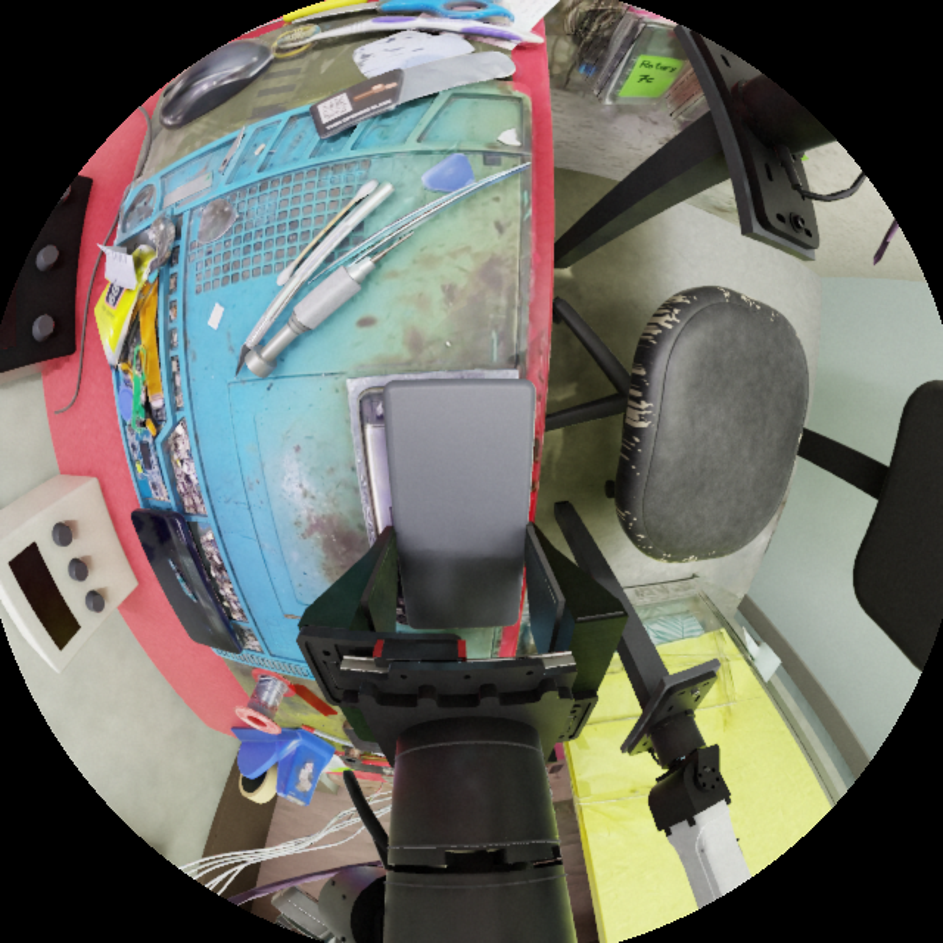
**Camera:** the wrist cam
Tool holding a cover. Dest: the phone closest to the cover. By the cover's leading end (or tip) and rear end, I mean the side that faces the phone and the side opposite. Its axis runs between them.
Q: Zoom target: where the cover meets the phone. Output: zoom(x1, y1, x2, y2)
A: zoom(320, 330, 710, 720)
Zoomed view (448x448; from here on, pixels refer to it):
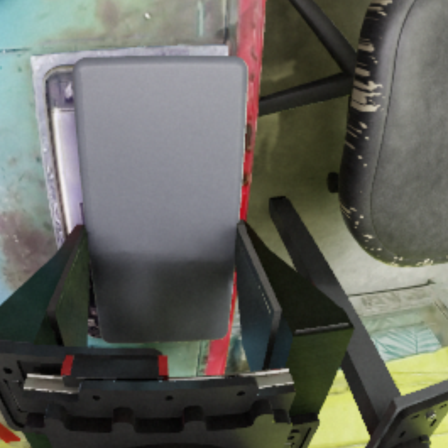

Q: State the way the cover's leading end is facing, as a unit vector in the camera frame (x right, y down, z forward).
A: [-0.05, -0.35, 0.94]

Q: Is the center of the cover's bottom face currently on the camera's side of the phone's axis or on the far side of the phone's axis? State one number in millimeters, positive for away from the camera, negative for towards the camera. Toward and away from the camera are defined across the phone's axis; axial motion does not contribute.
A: +8.6

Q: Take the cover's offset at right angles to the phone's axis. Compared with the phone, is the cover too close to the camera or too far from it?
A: Too far

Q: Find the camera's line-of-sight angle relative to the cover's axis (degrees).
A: 30 degrees

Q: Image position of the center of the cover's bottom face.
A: [162, 225]

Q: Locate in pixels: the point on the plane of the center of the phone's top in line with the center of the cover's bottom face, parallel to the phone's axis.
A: [162, 219]

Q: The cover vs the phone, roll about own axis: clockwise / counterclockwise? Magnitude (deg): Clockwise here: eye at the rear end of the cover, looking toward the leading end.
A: Clockwise, 1 degree

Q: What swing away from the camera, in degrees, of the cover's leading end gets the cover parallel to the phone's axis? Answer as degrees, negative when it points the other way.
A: -1

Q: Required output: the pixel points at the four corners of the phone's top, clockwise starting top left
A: [49, 110], [201, 104], [199, 275], [75, 277]

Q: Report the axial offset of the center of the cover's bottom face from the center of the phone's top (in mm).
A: 5.8 mm

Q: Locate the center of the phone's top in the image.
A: [130, 201]
